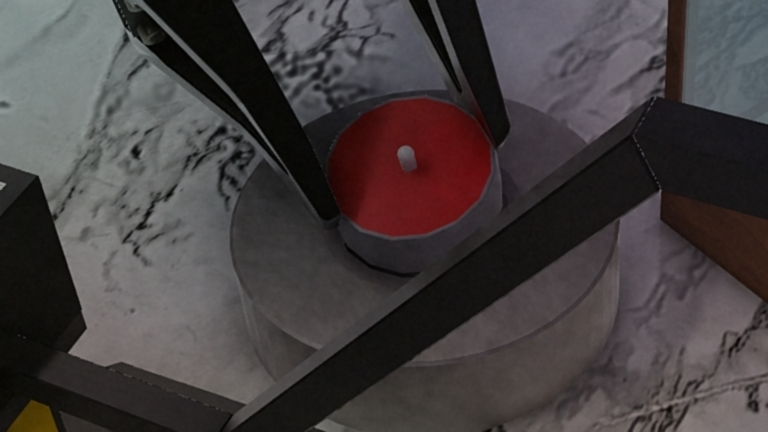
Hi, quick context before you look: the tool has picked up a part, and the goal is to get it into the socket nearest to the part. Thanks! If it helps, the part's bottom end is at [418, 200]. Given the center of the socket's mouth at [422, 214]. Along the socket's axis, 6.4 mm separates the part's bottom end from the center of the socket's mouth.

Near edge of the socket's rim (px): [429, 277]
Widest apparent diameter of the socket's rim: 171 px
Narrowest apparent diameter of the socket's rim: 120 px
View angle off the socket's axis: 45°
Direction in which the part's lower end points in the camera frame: [0.16, 0.53, 0.83]
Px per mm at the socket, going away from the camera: 3.1
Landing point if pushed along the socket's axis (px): [420, 220]
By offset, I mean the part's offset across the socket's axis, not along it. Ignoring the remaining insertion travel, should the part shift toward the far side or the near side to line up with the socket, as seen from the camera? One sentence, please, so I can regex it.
It should shift toward the far side.
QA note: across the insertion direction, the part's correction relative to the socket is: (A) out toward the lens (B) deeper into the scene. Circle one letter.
B
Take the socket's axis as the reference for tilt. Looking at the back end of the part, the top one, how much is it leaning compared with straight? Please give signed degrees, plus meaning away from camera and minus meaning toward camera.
-12°
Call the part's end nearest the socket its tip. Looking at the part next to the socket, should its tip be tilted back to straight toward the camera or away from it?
Its tip should be tilted back toward the camera.
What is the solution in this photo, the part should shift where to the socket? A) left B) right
B
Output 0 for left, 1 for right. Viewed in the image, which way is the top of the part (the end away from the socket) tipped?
0
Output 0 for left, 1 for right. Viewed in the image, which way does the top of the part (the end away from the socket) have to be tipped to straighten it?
1
